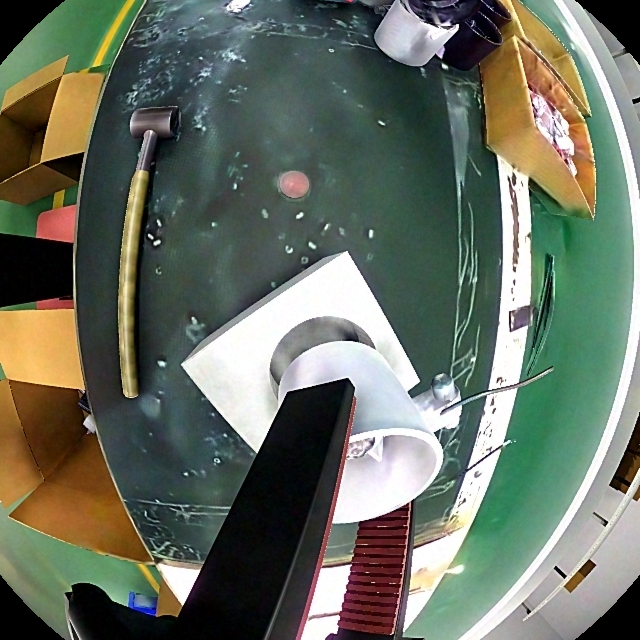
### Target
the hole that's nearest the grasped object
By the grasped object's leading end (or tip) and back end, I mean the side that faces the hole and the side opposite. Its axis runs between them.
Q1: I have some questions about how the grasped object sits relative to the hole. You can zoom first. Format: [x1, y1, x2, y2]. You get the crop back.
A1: [210, 190, 510, 490]
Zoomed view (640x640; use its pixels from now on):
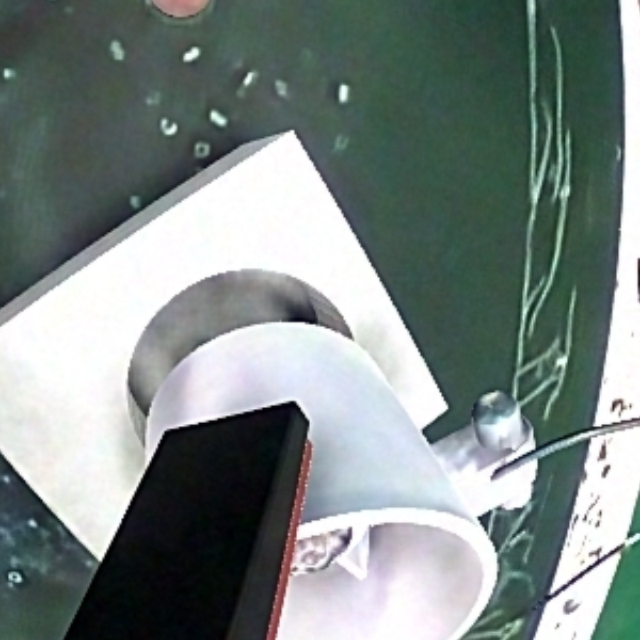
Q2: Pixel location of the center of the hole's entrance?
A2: (247, 388)
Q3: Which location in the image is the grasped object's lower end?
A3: (270, 430)
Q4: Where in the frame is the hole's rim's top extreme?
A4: (248, 268)
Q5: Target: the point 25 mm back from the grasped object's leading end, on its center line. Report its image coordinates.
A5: (294, 507)
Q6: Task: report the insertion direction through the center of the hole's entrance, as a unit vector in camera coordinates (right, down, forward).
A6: [-0.20, -0.15, 0.97]
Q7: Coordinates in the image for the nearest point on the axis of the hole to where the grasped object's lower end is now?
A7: (258, 403)
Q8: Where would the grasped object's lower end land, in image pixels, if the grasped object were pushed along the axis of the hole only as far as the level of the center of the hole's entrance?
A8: (259, 413)
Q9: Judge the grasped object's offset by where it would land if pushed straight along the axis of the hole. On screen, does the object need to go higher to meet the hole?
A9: Yes
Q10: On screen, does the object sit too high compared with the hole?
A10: No
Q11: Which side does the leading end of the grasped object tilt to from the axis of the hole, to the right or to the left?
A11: Right
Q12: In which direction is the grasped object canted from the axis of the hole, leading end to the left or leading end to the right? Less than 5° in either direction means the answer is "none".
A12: none
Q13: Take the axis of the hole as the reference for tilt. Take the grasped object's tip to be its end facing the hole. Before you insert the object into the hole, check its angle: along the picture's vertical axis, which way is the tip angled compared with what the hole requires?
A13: Up
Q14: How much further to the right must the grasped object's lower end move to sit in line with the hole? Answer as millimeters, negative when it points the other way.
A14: -2.8
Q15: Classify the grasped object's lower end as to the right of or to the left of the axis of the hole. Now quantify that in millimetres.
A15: 2.8 mm right
